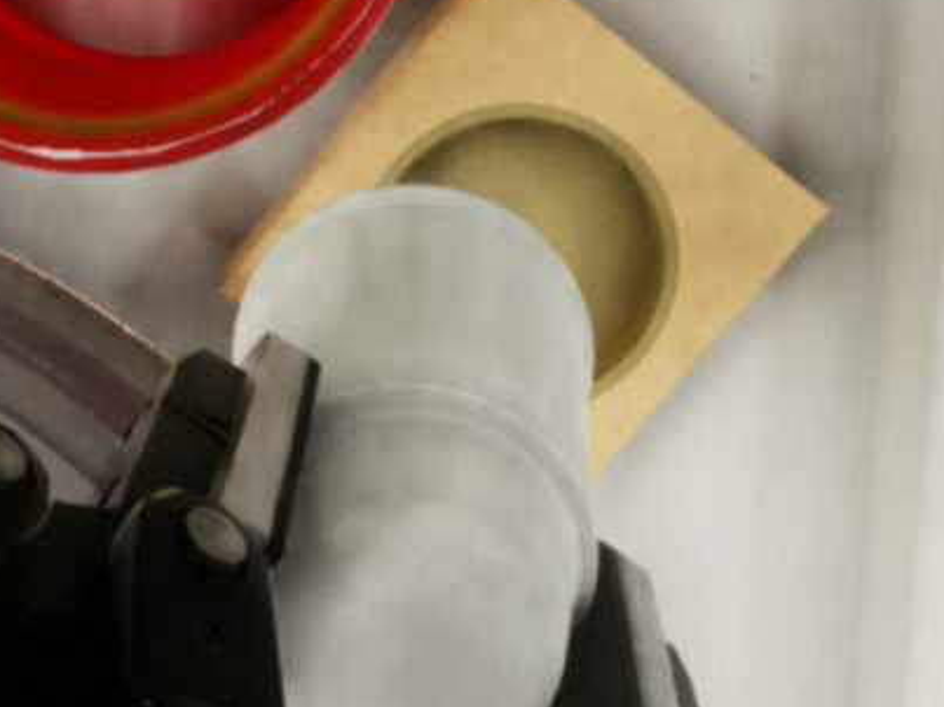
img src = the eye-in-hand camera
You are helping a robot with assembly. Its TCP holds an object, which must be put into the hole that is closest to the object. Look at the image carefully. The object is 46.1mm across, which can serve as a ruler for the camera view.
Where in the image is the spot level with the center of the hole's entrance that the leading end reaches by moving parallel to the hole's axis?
[394, 235]
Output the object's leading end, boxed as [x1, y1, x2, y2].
[235, 182, 592, 512]
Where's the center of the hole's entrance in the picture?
[517, 263]
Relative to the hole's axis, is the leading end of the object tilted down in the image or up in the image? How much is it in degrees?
6° up
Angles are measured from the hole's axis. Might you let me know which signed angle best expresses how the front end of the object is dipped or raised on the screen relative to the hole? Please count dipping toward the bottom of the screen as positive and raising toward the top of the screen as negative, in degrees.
-6°
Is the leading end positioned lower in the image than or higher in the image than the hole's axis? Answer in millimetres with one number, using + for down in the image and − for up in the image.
-4.8
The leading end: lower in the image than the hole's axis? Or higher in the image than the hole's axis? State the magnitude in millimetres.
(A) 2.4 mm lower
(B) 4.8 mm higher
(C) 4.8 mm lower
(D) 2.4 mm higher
B
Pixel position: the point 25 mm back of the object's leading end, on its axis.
[409, 440]
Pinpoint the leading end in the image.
[412, 352]
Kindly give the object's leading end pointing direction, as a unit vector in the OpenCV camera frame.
[0.07, -0.26, 0.96]
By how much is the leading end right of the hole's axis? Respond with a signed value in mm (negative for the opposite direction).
-20.8
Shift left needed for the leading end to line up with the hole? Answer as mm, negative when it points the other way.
-20.8
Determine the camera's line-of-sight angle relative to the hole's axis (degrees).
16
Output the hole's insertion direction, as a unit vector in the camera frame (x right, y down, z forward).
[0.01, -0.16, 0.99]
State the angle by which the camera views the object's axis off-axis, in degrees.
24
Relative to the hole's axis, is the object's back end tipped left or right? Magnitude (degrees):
3° left
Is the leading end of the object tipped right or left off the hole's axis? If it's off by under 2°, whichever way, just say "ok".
right
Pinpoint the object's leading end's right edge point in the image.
[592, 356]
